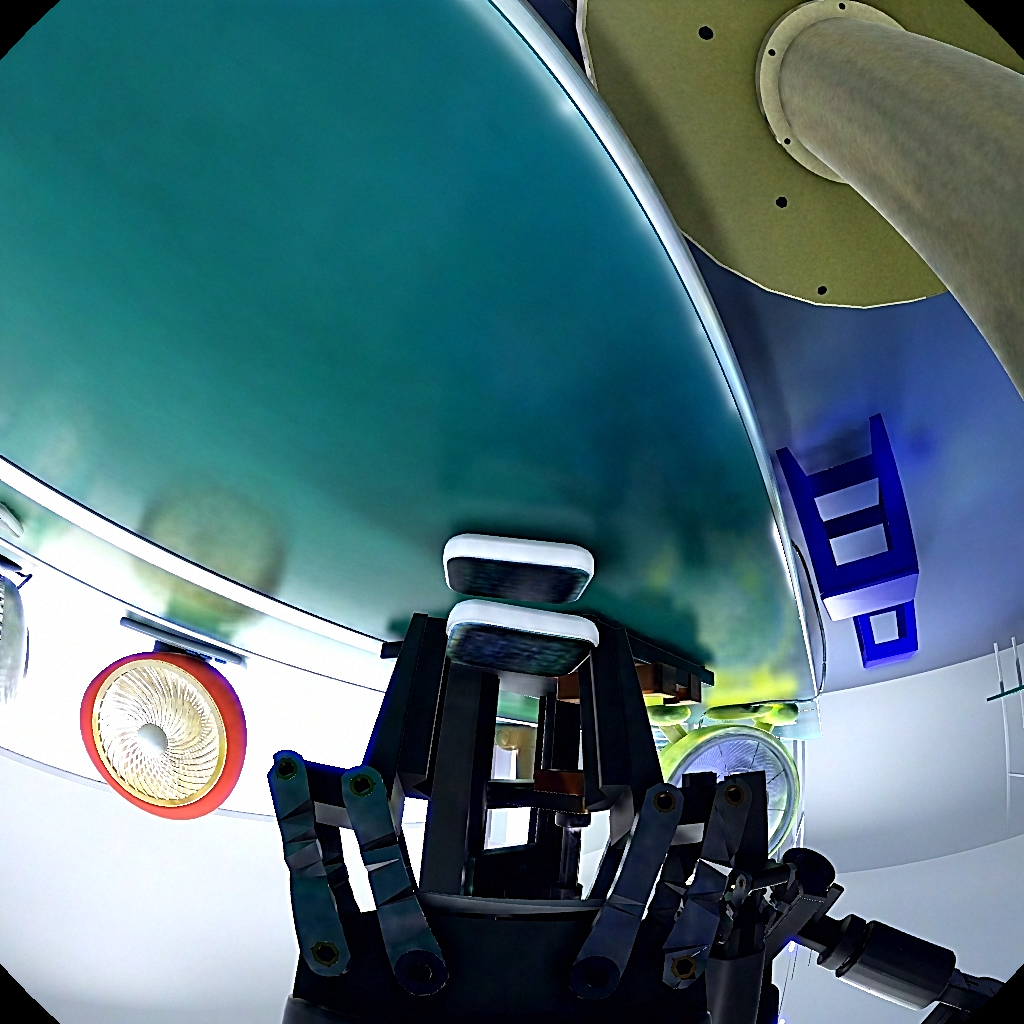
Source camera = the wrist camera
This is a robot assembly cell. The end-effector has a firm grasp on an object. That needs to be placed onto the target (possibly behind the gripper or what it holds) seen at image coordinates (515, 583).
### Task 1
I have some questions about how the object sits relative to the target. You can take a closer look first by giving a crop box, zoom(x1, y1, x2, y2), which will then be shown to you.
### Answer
zoom(330, 470, 630, 770)
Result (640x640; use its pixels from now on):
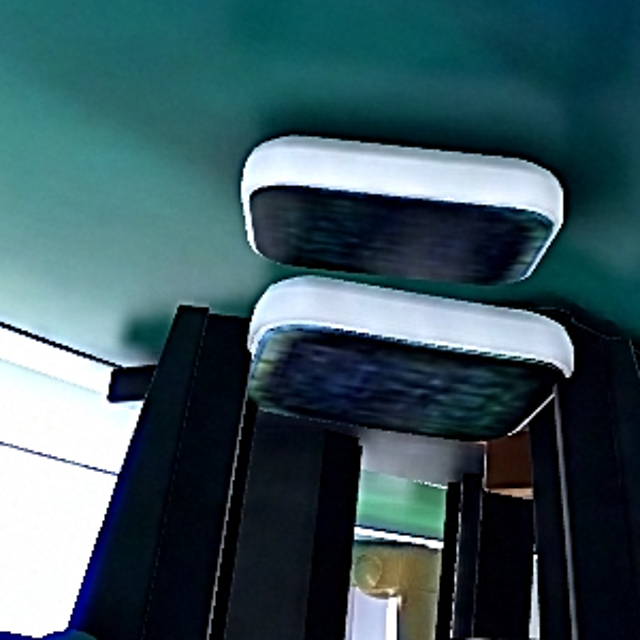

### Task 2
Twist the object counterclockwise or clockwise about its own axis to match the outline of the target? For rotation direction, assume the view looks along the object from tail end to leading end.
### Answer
Counterclockwise

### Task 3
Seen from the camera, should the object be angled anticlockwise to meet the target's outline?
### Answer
Yes

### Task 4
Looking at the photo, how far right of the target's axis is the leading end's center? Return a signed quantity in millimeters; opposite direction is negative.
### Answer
+2

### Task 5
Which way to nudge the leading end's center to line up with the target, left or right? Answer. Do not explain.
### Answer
Left

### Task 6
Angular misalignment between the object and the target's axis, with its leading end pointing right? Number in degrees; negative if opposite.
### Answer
-1

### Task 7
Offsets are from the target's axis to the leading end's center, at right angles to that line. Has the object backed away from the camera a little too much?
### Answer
Yes

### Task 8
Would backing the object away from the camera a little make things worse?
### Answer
Yes

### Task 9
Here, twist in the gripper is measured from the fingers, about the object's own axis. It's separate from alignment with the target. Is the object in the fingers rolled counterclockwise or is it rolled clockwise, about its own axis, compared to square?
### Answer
Clockwise

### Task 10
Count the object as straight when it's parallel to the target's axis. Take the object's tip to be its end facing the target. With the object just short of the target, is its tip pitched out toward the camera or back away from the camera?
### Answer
Back away from the camera

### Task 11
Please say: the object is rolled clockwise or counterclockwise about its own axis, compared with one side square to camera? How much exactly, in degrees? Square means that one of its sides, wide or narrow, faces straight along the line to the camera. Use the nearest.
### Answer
Clockwise, 13°

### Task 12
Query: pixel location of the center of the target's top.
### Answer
(396,243)

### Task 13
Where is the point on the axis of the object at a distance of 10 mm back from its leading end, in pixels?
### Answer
(398,388)

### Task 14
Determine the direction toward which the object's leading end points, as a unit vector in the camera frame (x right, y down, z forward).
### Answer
[0.06, -0.76, 0.64]

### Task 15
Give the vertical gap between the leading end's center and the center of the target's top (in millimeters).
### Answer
12 mm

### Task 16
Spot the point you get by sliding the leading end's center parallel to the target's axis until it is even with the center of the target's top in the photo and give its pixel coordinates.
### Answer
(407,259)

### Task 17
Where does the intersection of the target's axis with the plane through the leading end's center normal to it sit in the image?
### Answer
(389,317)

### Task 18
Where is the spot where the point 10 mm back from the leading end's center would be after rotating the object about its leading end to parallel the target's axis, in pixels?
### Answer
(396,392)

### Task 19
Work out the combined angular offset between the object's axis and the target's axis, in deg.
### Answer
11°
